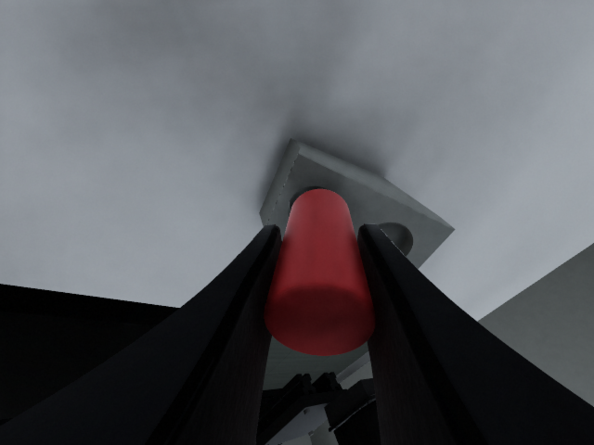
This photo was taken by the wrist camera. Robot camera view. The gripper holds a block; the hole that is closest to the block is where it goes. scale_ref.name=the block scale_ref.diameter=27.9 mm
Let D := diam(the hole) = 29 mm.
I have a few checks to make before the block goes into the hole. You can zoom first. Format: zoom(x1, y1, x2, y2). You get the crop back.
zoom(230, 130, 500, 400)
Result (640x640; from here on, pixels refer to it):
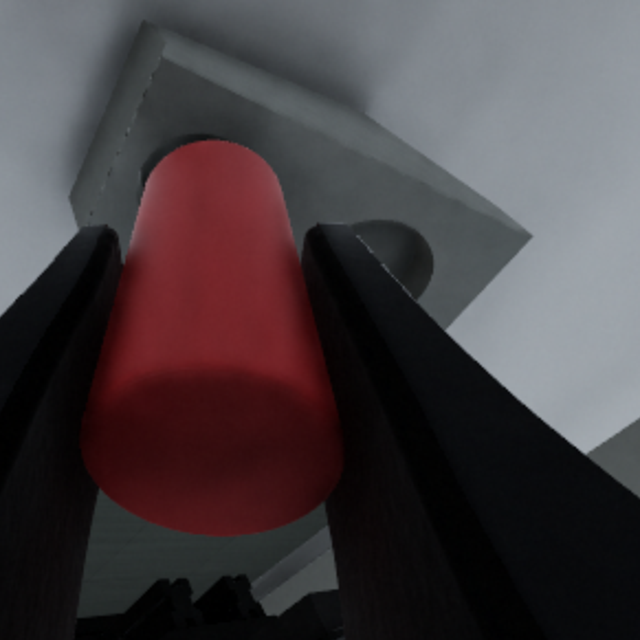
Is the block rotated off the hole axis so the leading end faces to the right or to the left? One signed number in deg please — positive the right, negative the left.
1
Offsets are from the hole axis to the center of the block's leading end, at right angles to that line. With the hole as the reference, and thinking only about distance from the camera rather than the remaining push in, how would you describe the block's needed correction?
Further from the camera
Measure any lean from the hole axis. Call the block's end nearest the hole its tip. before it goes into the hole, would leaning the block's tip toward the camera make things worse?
yes
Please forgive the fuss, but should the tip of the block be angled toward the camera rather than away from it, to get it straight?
No
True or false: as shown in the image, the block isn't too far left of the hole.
True
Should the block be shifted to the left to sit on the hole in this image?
Yes
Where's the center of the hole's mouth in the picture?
(198, 194)
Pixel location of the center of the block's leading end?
(211, 204)
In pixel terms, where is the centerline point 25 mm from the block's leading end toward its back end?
(211, 275)
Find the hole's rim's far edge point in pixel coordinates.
(199, 248)
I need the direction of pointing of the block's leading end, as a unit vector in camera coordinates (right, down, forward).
[0.10, -0.48, 0.87]
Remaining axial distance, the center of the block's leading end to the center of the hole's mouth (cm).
1.47 cm
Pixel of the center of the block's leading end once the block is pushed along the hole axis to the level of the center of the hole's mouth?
(210, 177)
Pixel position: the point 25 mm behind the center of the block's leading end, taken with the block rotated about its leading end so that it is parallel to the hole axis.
(214, 270)
